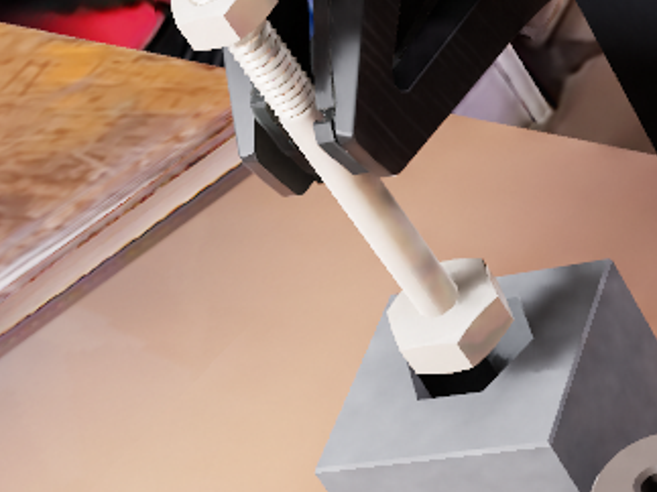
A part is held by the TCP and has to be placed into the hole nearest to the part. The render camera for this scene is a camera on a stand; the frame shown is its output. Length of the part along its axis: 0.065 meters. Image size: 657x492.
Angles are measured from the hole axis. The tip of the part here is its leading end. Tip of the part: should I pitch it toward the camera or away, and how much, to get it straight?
Toward, 5.7°

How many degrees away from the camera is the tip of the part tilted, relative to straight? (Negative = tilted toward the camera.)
5.7°

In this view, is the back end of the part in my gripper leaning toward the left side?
Yes

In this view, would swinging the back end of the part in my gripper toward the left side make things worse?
Yes

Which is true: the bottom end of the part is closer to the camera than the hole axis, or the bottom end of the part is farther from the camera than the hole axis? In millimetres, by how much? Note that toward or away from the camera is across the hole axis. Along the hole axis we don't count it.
closer, 7.7 mm

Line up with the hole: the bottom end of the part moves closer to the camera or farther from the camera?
farther

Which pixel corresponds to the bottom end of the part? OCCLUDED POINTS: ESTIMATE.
[460, 330]

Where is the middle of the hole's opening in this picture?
[468, 347]

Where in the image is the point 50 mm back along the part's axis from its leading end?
[273, 69]

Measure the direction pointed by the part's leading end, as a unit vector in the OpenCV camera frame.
[0.47, 0.67, 0.57]

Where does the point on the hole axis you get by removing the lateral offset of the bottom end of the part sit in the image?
[441, 305]

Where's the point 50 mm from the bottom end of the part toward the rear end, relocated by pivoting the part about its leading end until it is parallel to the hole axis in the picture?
[279, 42]

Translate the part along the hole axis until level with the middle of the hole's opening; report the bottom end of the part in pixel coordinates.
[487, 374]
